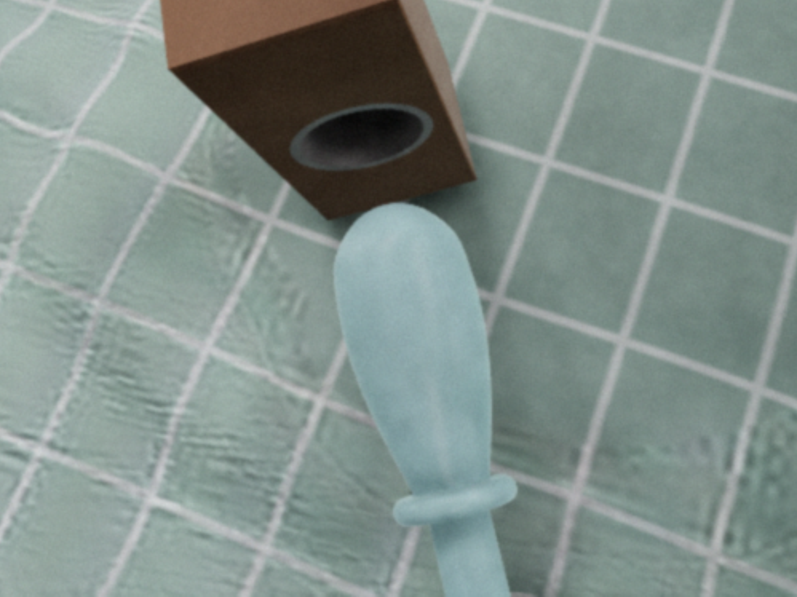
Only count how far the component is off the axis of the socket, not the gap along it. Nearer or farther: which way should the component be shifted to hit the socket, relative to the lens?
Farther
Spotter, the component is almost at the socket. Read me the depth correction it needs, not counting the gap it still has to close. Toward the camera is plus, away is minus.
-16.8 mm
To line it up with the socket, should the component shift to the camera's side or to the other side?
the other side
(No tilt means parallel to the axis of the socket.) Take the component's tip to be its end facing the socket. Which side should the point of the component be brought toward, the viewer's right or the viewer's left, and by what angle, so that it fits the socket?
The viewer's right, 2°
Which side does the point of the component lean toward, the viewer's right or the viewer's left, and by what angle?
The viewer's left, 2°
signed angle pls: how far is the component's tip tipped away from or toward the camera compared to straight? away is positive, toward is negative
-6°
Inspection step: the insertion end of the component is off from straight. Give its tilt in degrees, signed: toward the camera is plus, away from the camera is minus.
6°
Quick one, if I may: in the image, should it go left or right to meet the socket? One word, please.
left
